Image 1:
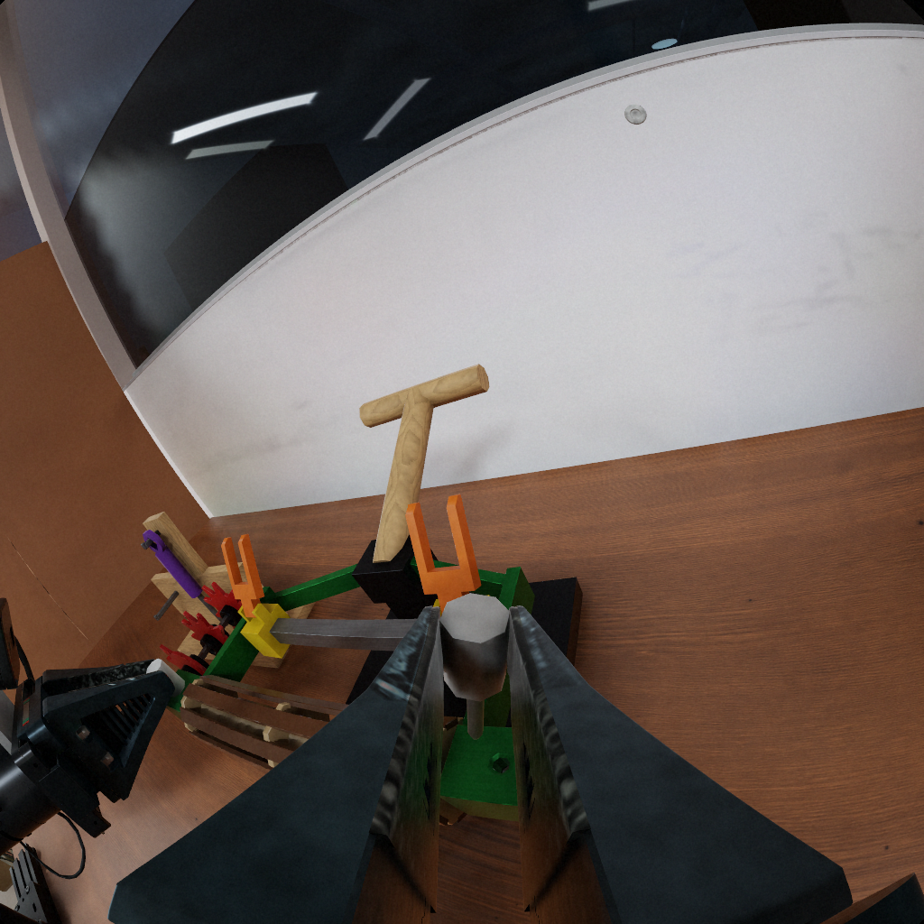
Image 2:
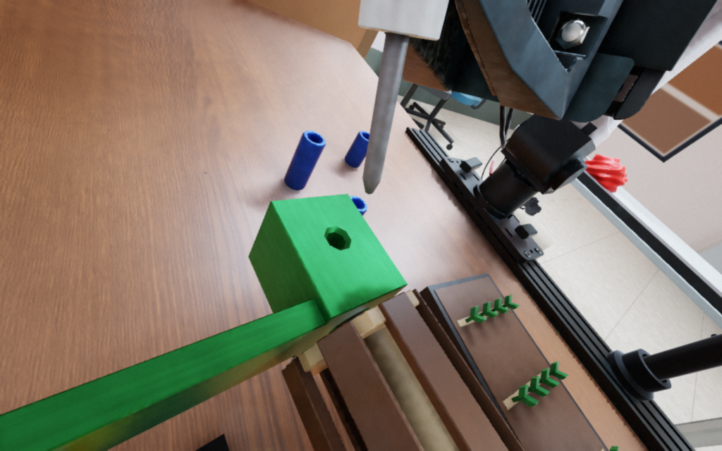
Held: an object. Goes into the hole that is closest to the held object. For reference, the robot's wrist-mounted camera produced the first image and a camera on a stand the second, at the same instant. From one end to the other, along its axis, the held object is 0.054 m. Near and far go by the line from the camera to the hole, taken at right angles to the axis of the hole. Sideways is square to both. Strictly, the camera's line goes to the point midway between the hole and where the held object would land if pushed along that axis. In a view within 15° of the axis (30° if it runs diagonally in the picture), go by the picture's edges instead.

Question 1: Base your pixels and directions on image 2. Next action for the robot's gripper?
Swing the object's rear end 22° right and 5° closer to the camera, pivoting on its leading end. Move the object 2 mm farther from the camera. Then push it straight in.
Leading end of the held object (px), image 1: (475, 737)
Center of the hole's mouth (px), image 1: (499, 764)
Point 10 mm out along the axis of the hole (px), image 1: (488, 753)
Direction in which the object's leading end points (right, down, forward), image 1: [0.02, 0.89, 0.45]
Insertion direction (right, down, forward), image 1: [0.41, 0.81, 0.43]
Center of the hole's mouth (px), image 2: (338, 238)
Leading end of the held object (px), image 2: (368, 193)
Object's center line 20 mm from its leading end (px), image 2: (385, 104)
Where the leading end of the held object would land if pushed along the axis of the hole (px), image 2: (335, 240)
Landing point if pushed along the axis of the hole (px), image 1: (498, 760)
